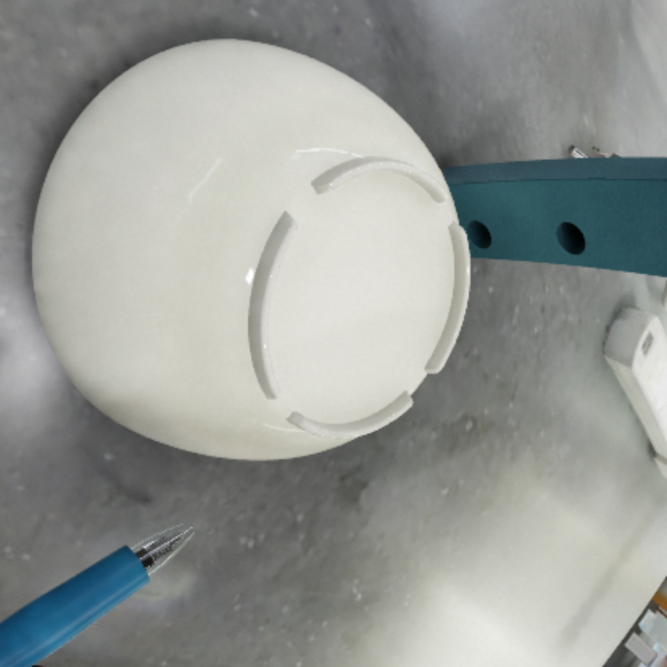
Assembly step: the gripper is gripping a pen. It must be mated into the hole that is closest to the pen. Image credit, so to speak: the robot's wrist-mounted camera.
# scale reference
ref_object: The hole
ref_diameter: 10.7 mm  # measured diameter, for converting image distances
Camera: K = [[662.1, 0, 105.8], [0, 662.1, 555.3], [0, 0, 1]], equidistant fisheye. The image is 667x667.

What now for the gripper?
Swing the pen's rear end 8 degrees away from the camera, pivoting on its leading end. Shift the pen 3.0 mm up in the image and 4.0 mm towards the camera. Then slide it straight in.
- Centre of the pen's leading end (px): (189, 528)
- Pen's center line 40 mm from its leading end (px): (40, 627)
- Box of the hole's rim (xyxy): [556, 222, 585, 254]
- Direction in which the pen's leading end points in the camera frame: [0.83, -0.54, 0.15]
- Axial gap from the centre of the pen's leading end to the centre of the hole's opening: 146.9 mm
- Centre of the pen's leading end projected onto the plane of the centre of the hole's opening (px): (569, 252)
